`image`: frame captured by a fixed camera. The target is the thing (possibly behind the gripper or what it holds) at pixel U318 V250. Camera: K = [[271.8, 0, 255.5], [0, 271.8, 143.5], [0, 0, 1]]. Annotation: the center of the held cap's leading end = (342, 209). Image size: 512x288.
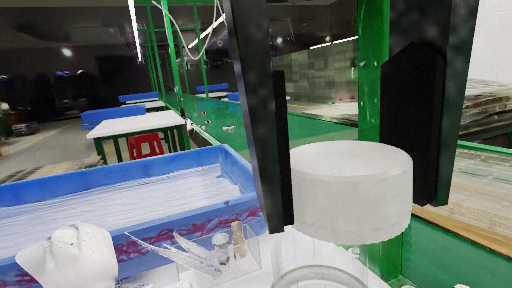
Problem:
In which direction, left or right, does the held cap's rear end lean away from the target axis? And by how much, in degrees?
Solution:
0°
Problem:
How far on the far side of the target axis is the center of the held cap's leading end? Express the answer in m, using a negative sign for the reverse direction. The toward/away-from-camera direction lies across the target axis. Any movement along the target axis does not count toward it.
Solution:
-0.001
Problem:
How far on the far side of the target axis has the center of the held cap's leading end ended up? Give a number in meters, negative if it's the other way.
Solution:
-0.001
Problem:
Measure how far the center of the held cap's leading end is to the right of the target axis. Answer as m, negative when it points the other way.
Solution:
0.008
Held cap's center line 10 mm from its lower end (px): (341, 180)
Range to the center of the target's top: 10.4 cm
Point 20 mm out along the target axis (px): (315, 198)
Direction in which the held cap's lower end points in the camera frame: [0.10, 0.97, 0.23]
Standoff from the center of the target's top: 0.017 m
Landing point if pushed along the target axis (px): (343, 254)
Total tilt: 1°
